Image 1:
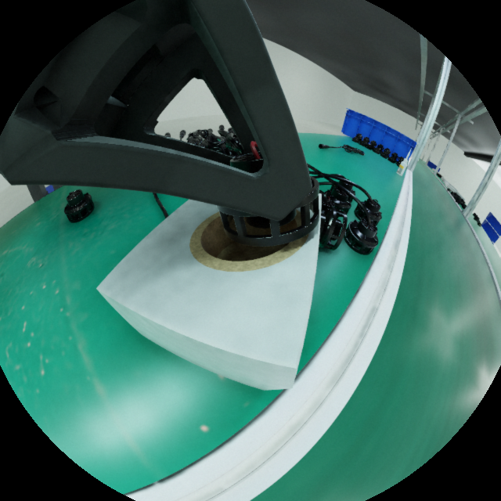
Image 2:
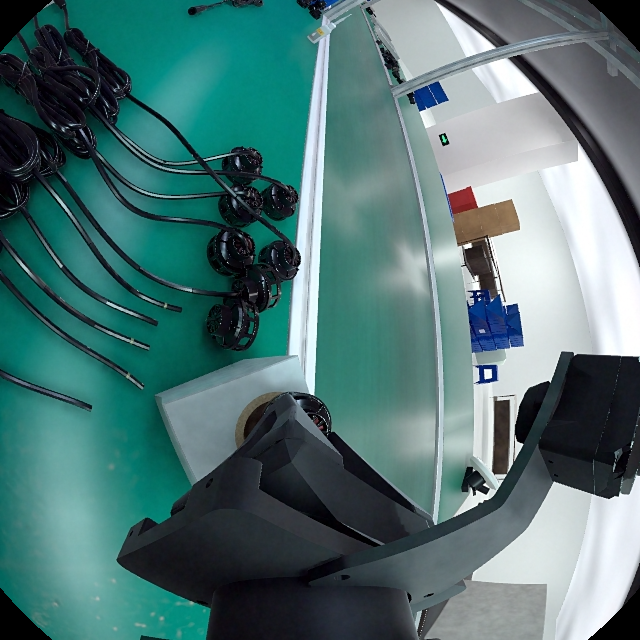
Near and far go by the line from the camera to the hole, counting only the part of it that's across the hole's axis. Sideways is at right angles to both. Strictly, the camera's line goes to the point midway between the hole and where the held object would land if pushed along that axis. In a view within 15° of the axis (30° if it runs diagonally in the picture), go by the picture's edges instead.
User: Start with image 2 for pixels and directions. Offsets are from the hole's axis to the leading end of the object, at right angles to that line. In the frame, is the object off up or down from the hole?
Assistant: up
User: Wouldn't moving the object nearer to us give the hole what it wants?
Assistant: Yes
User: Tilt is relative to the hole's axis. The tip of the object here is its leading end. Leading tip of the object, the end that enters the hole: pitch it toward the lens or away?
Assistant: Toward the lens
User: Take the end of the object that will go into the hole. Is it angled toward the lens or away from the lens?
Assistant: Away from the lens
